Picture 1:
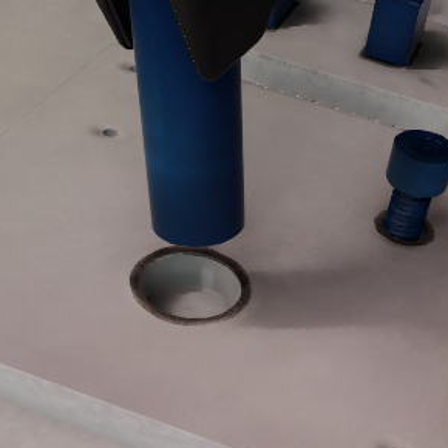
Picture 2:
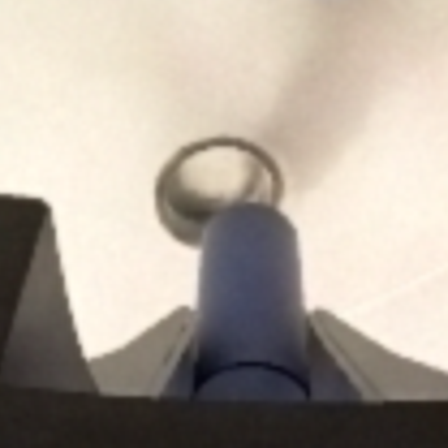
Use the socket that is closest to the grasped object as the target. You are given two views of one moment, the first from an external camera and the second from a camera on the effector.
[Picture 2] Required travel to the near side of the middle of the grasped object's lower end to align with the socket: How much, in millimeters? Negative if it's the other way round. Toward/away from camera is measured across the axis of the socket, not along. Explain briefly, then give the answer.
Picture 2: leading end at (250, 244), socket at (220, 195)
Picture 1: leading end at (198, 224), socket at (191, 284)
Let g be the gap along the axis, d the offset away from picture 2's camera, and s the offset to the right in picture 2
s ≈ 1.5 mm
In picture 2 it looks 9.2 mm out along the axis: 0.42 g + 0.91 d - 0.01 s = 9.2
In picture 1 it looks 10.1 mm out along the axis: 0.76 g - 0.6 d - 0.26 s = 10.1
Solving: g = 16.0 mm, d = 2.8 mm
Answer: 2.8
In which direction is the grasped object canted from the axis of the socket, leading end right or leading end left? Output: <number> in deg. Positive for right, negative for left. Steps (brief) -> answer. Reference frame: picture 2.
Leading end at (250, 244)
30 mm back along its center line: (250, 338)
If it were straight, that would be at (289, 334)
The difference has a component of 36.9 px left
At about 7.34 px/mm, that's 36.9 / 7.34 = 5.0 mm
Its tail end leans asin(5.0 / 30) = 10° that way, so its leading end points right
Answer: 10
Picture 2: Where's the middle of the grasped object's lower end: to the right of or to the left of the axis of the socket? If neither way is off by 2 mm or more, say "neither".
neither
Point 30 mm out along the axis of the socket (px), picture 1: (204, 141)
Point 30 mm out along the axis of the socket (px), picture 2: (251, 273)
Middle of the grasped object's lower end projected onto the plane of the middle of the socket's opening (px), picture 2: (233, 205)
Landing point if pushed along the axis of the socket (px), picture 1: (192, 295)
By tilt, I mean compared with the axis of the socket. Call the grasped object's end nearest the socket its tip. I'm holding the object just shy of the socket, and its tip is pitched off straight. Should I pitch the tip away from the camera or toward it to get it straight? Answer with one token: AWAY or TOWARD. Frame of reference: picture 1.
AWAY
